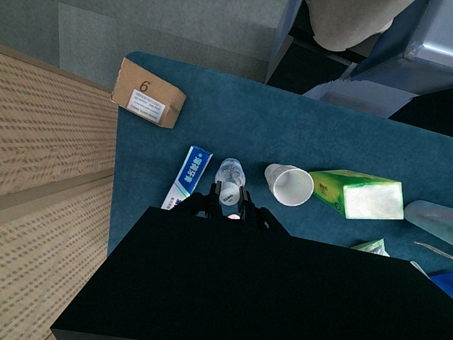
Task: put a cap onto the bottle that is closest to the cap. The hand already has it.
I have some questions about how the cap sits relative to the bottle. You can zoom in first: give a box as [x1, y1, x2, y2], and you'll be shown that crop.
[170, 130, 270, 230]
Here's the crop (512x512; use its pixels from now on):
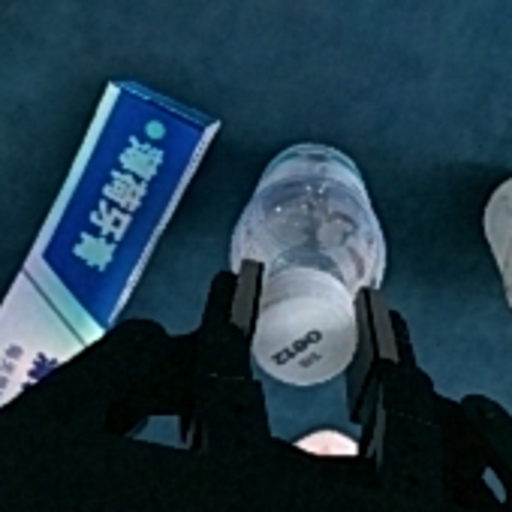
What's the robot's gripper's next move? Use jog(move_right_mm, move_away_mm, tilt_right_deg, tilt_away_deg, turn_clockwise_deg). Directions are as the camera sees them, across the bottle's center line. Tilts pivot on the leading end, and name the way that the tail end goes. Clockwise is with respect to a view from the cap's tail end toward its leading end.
jog(0.3, -0.2, -2, -11, 0)
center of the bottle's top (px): (304, 300)
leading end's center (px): (302, 311)
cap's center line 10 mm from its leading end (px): (302, 330)
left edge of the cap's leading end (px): (251, 308)
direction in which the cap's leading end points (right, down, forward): [0.02, -0.41, 0.91]
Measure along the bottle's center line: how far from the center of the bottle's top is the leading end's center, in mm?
Unclear at this size: probably 3 to 26 mm. A closer look would help.
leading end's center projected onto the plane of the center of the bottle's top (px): (303, 300)
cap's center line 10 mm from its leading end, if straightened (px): (301, 324)
